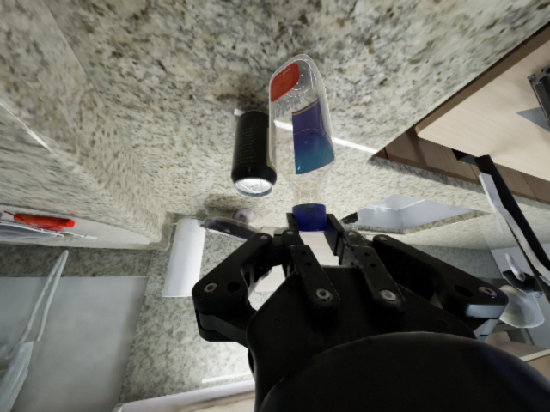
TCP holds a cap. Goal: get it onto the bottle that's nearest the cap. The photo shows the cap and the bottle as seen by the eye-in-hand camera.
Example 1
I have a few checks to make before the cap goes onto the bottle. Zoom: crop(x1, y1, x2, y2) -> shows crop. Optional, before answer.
crop(250, 160, 350, 260)
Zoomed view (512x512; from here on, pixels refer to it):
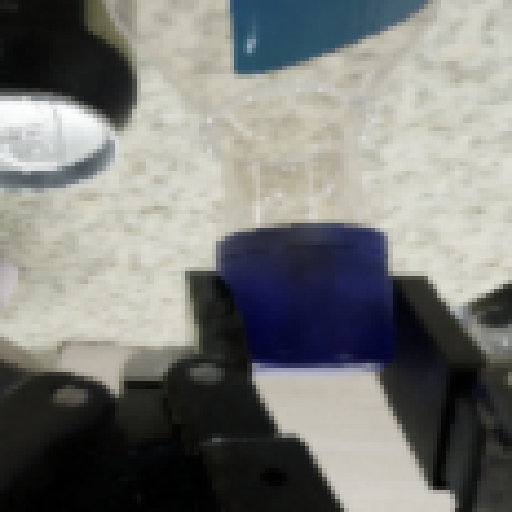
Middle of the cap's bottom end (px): [300, 241]
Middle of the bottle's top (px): [294, 221]
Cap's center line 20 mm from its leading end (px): [305, 352]
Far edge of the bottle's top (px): [297, 247]
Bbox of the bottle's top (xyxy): [225, 191, 366, 247]
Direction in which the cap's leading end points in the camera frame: [-0.01, -0.98, 0.22]
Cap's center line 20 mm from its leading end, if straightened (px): [310, 348]
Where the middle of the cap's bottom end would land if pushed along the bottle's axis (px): [298, 220]
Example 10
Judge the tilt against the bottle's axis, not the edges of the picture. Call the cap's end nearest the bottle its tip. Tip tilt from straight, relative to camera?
10.2° toward the camera.
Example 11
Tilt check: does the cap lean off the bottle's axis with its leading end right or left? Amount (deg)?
Right, 2.4°
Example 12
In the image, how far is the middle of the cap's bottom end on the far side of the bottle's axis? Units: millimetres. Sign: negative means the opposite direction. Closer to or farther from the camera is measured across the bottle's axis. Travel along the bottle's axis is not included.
-0.5
